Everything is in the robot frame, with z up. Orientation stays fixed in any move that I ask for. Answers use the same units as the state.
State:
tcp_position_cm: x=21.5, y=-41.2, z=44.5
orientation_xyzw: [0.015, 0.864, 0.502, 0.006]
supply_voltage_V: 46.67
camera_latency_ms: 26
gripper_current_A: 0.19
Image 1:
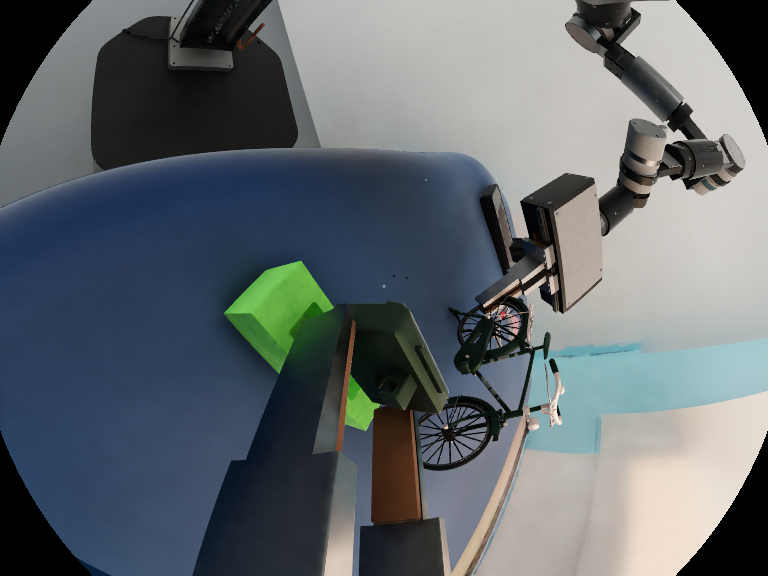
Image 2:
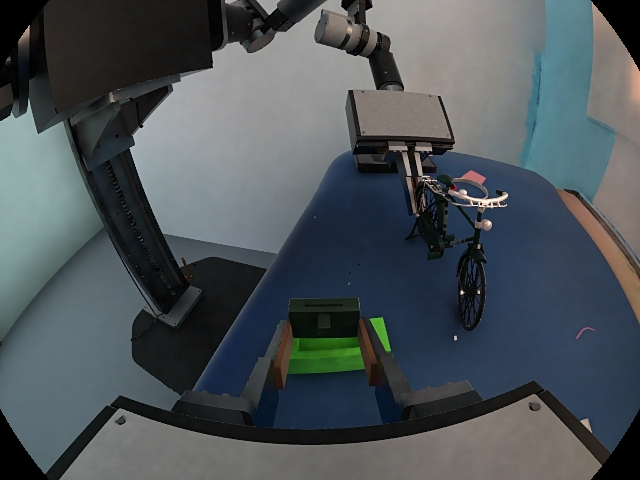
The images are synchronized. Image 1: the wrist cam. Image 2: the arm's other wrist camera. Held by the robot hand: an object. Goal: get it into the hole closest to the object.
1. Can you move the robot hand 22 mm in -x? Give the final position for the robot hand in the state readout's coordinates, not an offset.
x=19.3, y=-41.2, z=44.5
